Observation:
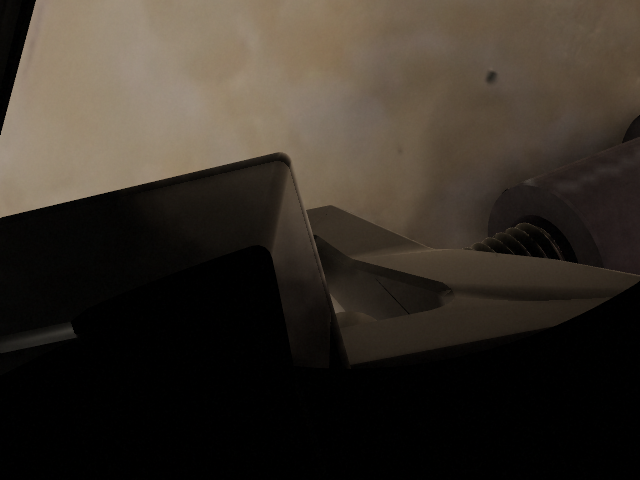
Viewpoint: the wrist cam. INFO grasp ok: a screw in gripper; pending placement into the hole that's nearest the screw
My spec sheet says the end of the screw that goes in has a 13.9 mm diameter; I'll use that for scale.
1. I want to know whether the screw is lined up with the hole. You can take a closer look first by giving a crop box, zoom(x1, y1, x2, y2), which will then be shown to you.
zoom(400, 120, 640, 360)
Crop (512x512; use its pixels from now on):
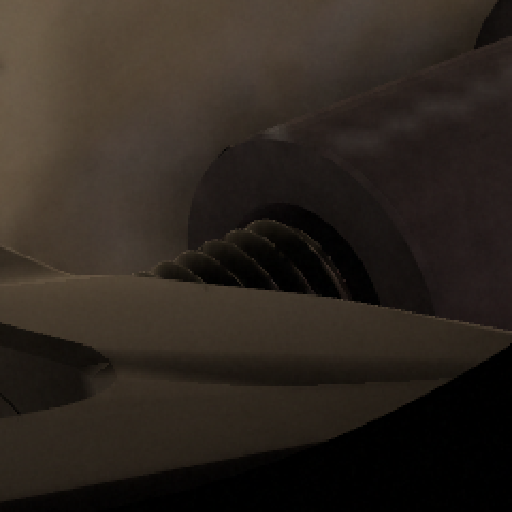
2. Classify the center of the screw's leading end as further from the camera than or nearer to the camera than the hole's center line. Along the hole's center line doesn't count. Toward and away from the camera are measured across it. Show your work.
Leading end at [315, 295], hole at [302, 304]
Gap along the axis ≈ 6.9 mm
Pushed straight in, it lands at [384, 265]
Its miss has a component of 90.3 px nearer to the camera
Scale that way ≈ 8.39 px/mm
Offset = 90.3 / 8.39 = 10.8 mm
=> nearer
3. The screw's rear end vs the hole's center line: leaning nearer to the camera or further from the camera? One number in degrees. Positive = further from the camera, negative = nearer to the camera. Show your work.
If it were straight, the screw would be seen about 52° from end-on
It's seen about 66° from end-on
Its rear end leans 66 - 52 = 14° further from the camera, so its leading end points nearer to the camera
=> 14
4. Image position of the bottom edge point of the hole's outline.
[351, 403]
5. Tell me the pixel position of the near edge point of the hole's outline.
[369, 275]
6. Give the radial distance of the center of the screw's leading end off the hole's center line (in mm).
10.8 mm
